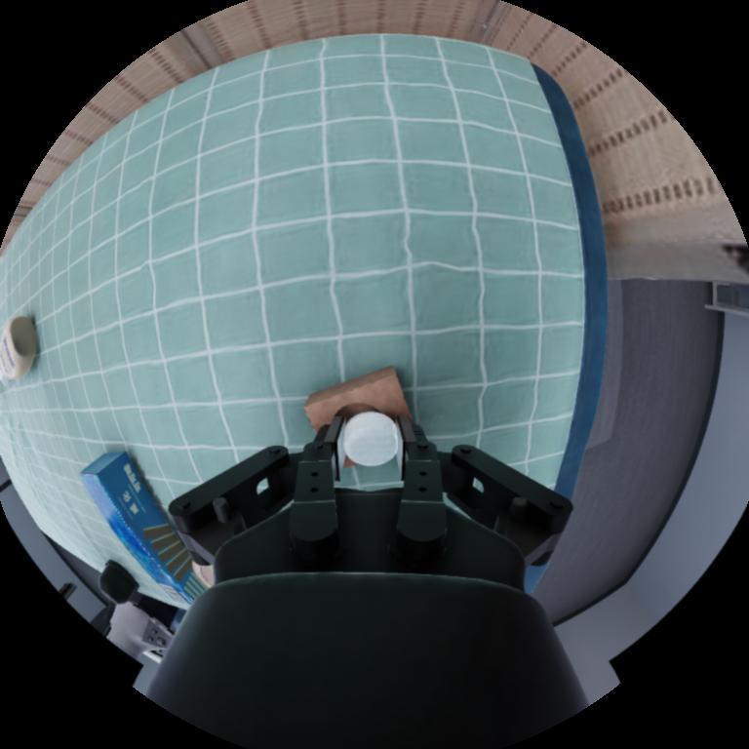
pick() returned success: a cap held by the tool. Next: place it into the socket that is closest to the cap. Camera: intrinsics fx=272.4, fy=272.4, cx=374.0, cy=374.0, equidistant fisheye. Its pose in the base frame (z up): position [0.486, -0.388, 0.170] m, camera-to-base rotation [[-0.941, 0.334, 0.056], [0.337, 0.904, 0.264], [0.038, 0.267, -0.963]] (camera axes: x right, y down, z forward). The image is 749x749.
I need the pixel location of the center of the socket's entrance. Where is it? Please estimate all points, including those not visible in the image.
(358, 427)

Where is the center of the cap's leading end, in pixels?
(370, 432)

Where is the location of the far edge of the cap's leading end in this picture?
(370, 450)

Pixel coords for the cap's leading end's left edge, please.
(344, 432)

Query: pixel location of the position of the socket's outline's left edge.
(331, 427)

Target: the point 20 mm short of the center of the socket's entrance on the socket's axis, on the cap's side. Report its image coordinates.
(358, 444)

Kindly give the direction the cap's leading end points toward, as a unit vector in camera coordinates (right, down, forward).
[-0.02, -0.48, 0.88]

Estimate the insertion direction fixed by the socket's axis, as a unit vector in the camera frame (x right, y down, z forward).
[-0.04, -0.27, 0.96]

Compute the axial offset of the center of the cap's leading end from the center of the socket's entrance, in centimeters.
0.62

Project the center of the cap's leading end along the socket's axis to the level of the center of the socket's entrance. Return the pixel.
(370, 427)

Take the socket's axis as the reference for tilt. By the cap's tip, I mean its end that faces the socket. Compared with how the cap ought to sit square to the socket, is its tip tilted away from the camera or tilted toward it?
Toward it

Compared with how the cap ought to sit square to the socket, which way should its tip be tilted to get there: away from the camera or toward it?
Away from the camera

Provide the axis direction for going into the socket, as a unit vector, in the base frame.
[0.00, 0.00, -1.00]

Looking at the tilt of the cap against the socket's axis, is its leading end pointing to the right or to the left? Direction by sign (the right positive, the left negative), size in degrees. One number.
1

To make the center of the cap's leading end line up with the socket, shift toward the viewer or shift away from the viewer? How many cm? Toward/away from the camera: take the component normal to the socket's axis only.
0.00 cm

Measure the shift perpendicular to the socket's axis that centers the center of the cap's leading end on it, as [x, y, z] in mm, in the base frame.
[6.7, -2.5, 0.0]

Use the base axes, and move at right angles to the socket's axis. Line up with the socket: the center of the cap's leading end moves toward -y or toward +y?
-y

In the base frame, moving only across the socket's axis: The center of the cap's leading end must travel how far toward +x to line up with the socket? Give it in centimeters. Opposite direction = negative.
0.67

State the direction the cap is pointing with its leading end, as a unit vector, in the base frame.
[-0.10, -0.21, -0.97]
